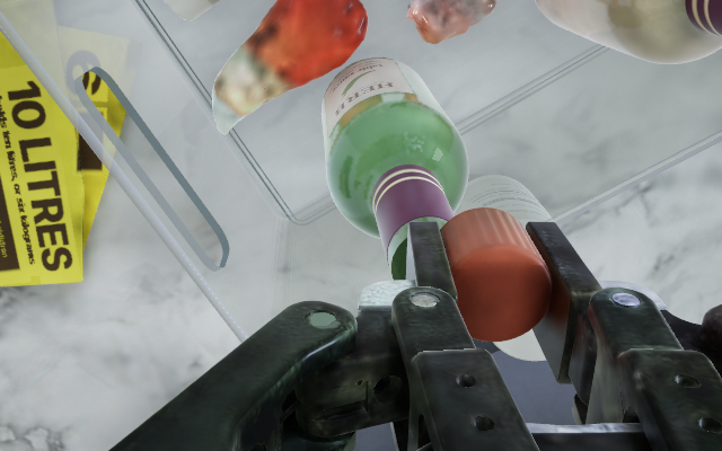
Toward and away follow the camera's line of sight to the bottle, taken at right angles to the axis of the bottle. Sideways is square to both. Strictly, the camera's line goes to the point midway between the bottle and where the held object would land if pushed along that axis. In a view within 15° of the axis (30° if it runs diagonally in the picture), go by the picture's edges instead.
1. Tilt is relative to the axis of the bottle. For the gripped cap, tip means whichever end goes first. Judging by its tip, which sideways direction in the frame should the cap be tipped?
Left
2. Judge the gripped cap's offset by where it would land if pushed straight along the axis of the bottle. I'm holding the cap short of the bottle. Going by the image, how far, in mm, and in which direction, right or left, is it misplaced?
12.4 mm, right
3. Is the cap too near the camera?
Yes
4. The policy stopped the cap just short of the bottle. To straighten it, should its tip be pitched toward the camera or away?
Its tip should be pitched toward the camera.
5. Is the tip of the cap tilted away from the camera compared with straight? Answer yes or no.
yes
